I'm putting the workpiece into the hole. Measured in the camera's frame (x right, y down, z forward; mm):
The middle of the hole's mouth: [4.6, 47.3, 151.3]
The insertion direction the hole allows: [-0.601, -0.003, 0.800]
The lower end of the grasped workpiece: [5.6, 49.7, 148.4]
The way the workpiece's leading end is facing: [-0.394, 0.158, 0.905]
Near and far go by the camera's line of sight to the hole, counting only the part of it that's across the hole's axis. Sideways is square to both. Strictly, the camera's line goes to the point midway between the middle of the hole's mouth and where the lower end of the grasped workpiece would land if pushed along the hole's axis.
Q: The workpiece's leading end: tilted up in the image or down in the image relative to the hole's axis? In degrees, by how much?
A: down, 2.1 degrees

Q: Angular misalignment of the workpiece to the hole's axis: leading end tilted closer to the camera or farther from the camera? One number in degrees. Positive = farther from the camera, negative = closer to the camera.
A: 16.1

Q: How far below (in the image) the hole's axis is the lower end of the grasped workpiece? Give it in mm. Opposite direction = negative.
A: 2.6
